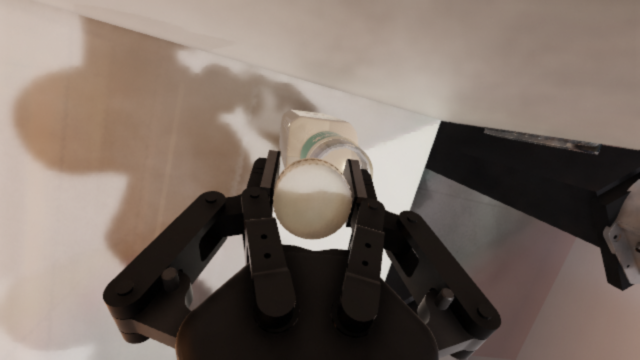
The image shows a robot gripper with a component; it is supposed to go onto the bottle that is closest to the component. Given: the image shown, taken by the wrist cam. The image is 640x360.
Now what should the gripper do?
Swing the component's rear end 5 degrees to the right and 5 degrees toward the bottom of the picture, pivoting on its leading end. Move the component 21.2 mm to the right and 6.6 mm toward the top of the picture. Then push it straight on.

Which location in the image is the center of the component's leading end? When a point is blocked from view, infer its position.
x=311, y=194

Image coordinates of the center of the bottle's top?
x=342, y=175

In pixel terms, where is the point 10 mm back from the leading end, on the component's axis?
x=312, y=198

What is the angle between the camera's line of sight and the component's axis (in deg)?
14

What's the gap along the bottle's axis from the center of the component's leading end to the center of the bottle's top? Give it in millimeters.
13.6 mm

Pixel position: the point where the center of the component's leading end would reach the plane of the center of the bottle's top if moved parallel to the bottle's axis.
x=308, y=187

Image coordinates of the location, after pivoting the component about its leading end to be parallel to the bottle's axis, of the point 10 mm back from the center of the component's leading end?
x=314, y=200
